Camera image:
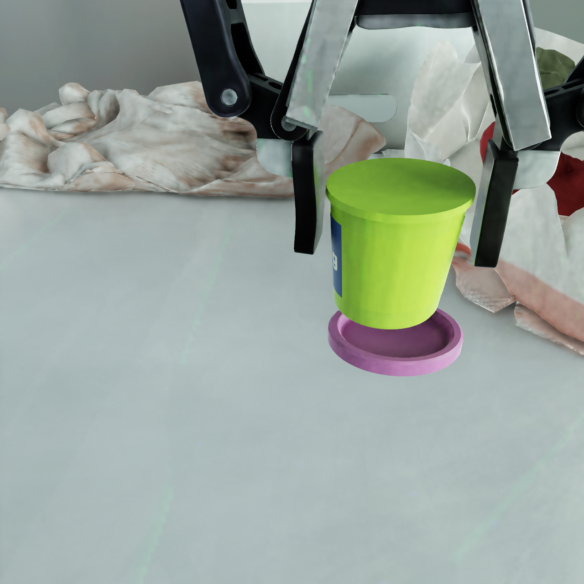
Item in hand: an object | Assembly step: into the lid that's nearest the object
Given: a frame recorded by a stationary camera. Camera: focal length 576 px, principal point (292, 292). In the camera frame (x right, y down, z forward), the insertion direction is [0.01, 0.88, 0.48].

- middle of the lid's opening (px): (394, 326)
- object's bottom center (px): (385, 300)
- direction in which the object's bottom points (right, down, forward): [0.03, 0.82, 0.57]
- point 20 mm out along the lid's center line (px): (398, 280)
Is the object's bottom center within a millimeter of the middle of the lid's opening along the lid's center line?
no
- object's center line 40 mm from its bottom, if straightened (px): (393, 196)
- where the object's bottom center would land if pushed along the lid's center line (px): (382, 330)
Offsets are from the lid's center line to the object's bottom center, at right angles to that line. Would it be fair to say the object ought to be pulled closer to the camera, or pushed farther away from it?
pushed
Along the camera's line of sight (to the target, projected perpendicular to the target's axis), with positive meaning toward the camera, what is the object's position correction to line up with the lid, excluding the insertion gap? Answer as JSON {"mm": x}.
{"mm": -3.8}
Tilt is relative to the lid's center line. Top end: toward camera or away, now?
toward
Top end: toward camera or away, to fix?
away
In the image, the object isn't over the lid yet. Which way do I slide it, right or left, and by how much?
Right, 4.3 mm
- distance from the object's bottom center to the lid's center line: 5.7 mm
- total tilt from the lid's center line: 6°
